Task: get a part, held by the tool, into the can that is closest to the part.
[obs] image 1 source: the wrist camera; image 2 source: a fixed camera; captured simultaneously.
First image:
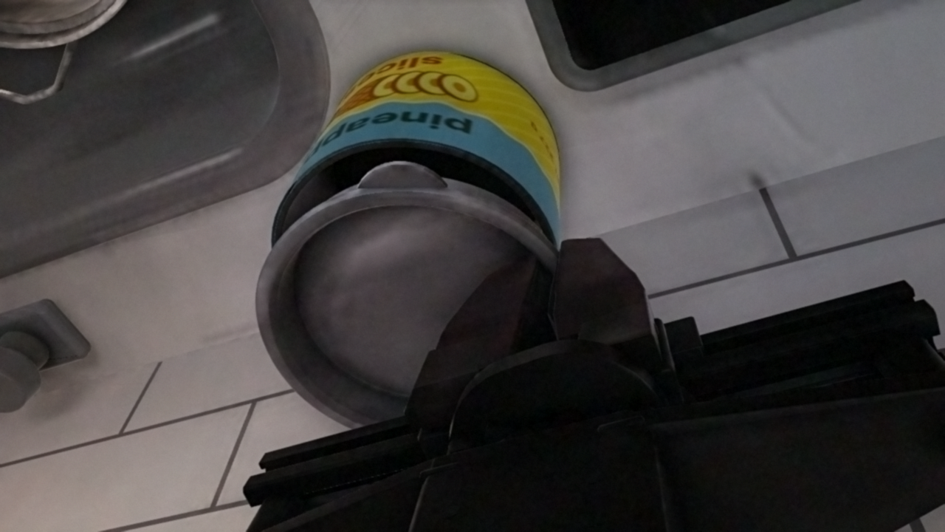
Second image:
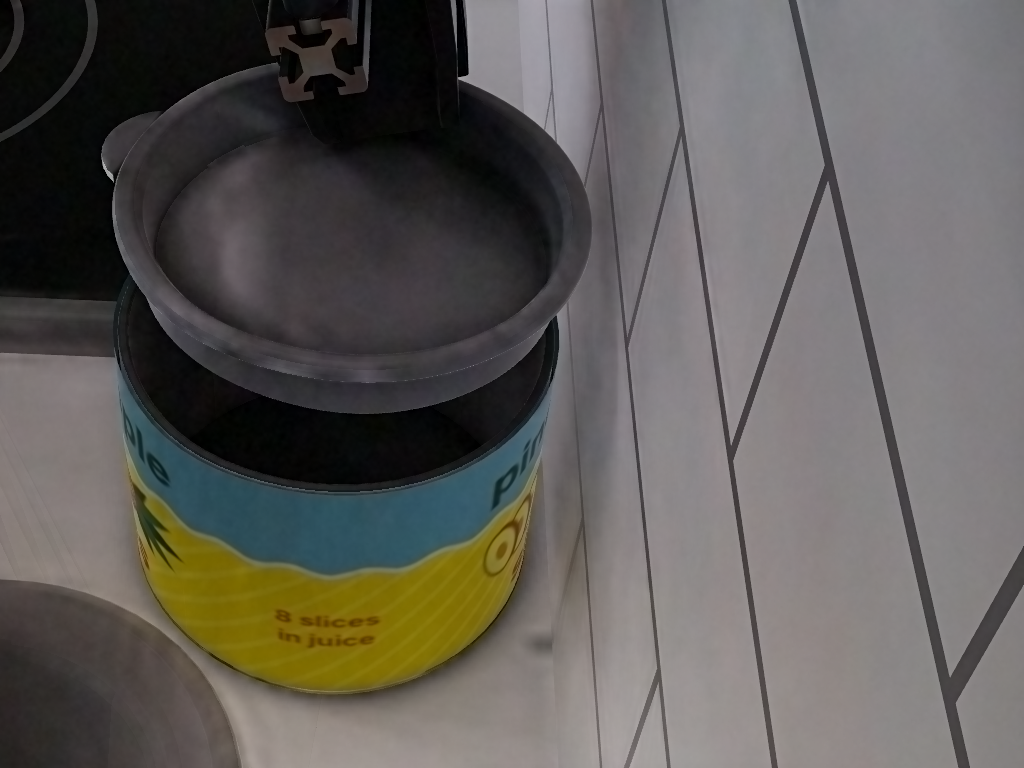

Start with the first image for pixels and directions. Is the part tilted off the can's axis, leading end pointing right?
No
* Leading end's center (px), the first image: [425, 298]
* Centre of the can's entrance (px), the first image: [413, 271]
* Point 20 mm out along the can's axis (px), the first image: [398, 329]
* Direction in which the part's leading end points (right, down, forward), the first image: [0.06, -0.58, 0.81]
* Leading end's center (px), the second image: [352, 263]
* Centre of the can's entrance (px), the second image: [339, 323]
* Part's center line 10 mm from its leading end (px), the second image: [355, 211]
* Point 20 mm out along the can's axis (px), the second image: [341, 223]
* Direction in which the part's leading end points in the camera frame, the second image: [-0.10, 0.68, 0.73]
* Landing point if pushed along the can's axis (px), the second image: [351, 307]
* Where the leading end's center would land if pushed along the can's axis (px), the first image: [431, 272]
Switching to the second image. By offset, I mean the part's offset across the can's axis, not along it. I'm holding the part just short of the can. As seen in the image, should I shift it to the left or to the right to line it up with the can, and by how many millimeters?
To the left, 2 mm
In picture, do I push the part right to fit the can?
No
